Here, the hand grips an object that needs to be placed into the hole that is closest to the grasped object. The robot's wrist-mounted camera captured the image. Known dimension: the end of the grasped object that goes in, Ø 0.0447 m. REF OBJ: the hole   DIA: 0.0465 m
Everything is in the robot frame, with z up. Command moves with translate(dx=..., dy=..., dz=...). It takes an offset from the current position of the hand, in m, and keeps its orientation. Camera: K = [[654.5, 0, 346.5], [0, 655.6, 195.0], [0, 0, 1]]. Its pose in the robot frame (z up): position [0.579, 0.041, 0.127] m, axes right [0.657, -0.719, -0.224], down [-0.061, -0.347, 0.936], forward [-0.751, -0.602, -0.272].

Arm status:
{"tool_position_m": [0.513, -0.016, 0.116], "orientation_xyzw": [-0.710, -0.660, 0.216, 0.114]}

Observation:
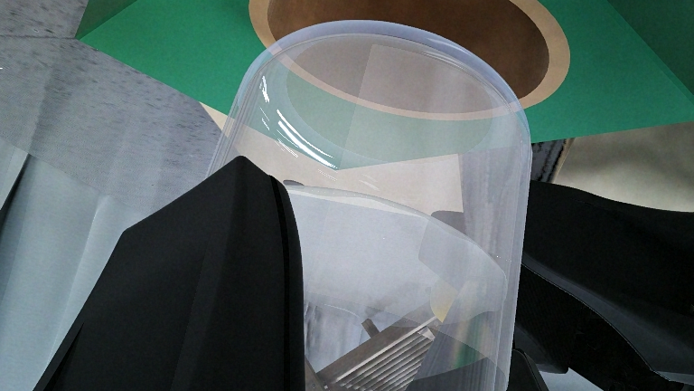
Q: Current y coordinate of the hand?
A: -0.016 m
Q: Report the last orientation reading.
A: [-0.710, -0.660, 0.216, 0.114]
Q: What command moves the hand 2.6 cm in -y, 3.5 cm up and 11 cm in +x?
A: translate(dx=0.110, dy=-0.026, dz=0.035)
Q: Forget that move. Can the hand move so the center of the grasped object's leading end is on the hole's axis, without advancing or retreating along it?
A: translate(dx=-0.002, dy=-0.003, dz=0.000)
